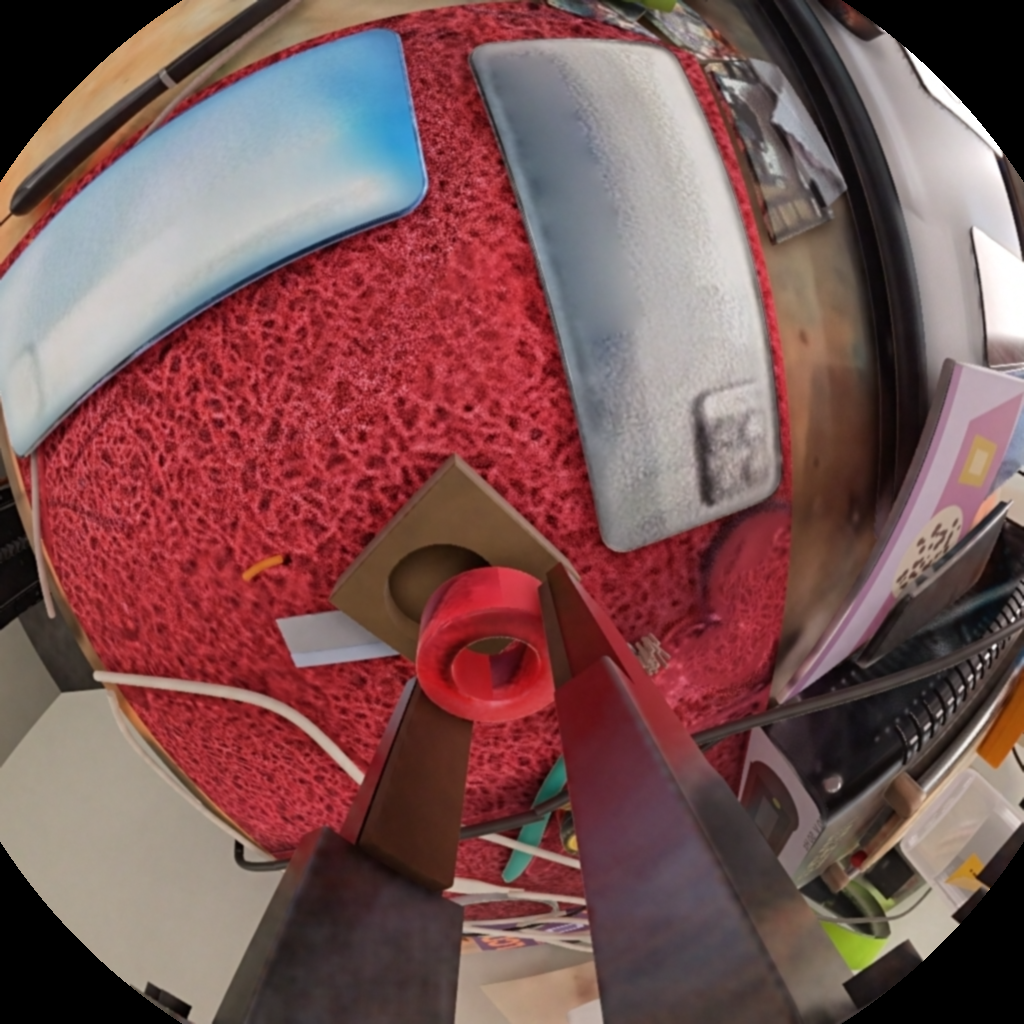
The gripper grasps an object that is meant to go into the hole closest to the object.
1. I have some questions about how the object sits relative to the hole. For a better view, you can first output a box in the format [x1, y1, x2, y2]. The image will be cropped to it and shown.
[280, 450, 660, 830]
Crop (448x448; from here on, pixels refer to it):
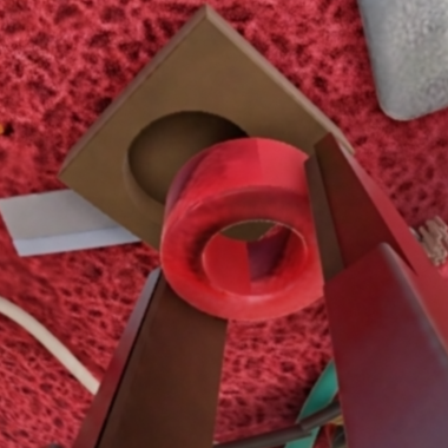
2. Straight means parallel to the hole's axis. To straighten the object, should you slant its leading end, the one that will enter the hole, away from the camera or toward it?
away
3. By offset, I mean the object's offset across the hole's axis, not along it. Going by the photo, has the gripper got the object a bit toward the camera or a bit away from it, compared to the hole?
A bit toward the camera, 3.1 mm.
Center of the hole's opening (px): (192, 175)
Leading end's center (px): (249, 207)
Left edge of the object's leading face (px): (167, 212)
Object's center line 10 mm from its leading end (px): (253, 242)
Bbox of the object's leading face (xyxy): [166, 136, 330, 266]
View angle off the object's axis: 37°
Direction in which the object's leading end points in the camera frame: [-0.11, -0.37, 0.92]
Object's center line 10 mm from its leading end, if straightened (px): (255, 239)
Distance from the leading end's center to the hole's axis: 11.3 mm
